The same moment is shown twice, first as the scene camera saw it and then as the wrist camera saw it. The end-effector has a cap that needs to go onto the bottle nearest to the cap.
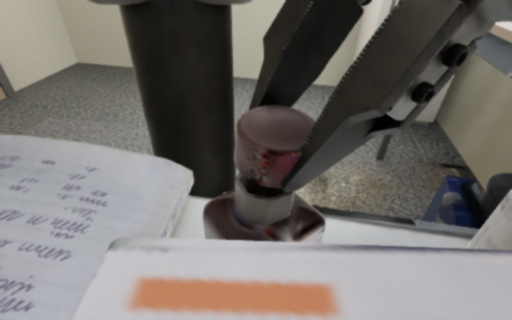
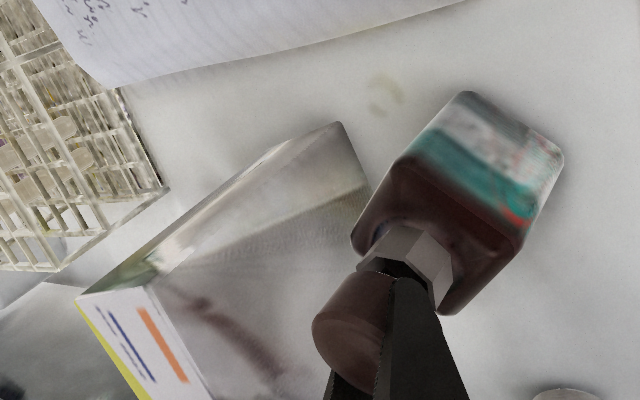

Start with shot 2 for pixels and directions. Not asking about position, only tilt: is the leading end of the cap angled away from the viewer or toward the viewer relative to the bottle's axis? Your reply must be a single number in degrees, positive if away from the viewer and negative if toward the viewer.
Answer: -6

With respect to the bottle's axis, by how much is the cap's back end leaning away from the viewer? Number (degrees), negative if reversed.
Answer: +6

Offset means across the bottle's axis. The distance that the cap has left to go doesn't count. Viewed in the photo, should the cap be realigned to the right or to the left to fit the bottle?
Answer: Left

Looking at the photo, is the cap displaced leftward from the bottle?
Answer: No

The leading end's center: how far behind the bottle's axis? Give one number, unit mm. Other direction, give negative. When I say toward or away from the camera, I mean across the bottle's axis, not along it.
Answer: 0
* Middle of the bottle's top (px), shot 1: [266, 178]
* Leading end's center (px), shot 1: [272, 160]
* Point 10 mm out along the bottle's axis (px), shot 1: [267, 156]
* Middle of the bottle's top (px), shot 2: [395, 287]
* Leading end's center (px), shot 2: [390, 312]
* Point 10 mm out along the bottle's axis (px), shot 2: [376, 313]
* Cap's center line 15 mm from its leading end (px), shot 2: [360, 359]
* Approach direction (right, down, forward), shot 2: [0.52, -0.51, 0.69]
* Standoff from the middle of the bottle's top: 7 mm
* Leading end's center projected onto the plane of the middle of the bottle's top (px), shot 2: [403, 294]
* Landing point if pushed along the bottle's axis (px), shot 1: [271, 176]

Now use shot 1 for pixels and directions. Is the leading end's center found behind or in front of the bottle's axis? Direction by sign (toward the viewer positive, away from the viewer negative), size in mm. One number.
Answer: -2
